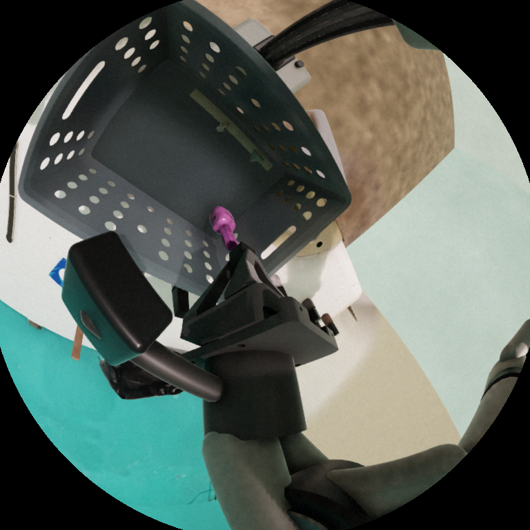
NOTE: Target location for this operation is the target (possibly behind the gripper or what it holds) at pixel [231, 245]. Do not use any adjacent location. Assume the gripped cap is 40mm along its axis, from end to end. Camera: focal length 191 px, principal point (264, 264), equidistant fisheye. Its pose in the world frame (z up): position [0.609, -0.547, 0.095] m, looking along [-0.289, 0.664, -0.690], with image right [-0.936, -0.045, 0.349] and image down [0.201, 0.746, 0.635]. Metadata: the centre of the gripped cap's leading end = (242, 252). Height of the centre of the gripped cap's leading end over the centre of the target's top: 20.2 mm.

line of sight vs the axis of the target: 37 deg
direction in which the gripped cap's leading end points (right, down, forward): [-0.11, -0.66, 0.75]
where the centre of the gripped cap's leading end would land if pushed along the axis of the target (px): (237, 241)
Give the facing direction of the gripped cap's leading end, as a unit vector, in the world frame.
[-0.24, 0.01, -0.97]
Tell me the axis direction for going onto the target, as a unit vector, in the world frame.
[0.00, 0.00, -1.00]
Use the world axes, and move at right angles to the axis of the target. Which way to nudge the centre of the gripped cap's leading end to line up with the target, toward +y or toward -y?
+y
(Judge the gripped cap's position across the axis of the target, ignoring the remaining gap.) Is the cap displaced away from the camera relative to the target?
No
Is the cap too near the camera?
Yes
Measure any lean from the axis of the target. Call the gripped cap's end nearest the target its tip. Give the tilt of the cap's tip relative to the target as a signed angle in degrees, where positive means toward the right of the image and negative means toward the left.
+13°
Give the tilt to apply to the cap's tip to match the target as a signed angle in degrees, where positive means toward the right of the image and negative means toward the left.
-13°
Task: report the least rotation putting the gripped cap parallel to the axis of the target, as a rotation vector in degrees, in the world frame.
[-1, -14, 0]
